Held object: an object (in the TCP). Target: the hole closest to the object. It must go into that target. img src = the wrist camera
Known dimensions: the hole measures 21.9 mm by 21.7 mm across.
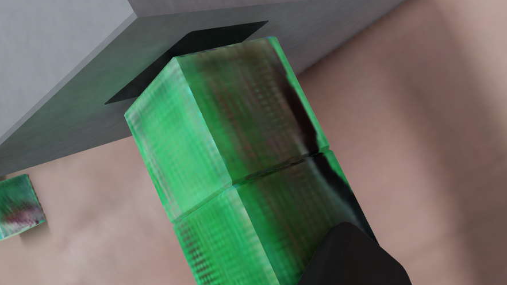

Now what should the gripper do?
Swing the object's tail end 4° right and 4° farther from the camera, pivoting on its leading end. Roll it 17° clockwise, as seen from its tail end. Shift the object 1 mm farther from the camera. Then guide it straight in.

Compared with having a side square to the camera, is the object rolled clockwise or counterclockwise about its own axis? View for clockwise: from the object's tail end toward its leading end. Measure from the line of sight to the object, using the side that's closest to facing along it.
clockwise
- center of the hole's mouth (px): (188, 61)
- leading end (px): (197, 74)
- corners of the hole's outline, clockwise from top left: (102, 105), (189, 31), (270, 20), (187, 84)
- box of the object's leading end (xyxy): [121, 33, 276, 114]
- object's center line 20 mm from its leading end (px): (250, 187)
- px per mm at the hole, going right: 6.1
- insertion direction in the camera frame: [-0.48, -0.87, 0.14]
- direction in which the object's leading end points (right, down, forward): [-0.42, -0.89, 0.20]
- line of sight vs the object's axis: 74°
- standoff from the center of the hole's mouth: 3 mm
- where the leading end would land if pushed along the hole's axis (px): (189, 59)
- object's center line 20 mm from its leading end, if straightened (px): (258, 183)
